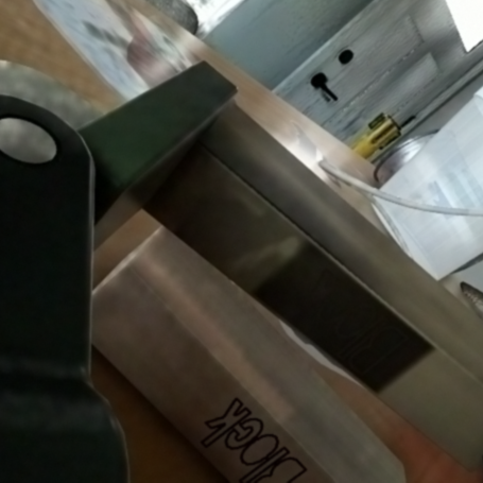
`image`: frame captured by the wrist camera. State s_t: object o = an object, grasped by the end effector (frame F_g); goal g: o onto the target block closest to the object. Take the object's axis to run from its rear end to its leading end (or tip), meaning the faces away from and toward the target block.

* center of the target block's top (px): (286, 380)
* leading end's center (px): (316, 303)
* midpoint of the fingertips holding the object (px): (372, 249)
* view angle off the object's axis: 63 degrees
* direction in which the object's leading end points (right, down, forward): [-0.67, 0.69, 0.28]
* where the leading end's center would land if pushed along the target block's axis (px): (256, 350)
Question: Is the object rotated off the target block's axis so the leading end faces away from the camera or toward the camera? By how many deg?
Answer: away, 8 degrees
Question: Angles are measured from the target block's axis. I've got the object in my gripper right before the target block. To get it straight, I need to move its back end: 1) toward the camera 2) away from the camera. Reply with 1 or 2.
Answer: 2
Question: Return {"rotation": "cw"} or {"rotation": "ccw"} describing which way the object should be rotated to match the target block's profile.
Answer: {"rotation": "cw"}
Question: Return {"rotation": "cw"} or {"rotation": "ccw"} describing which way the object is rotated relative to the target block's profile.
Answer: {"rotation": "ccw"}
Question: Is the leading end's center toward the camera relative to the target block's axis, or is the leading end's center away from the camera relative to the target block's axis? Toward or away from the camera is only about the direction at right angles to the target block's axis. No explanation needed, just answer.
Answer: toward
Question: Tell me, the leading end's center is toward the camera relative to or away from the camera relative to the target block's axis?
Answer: toward
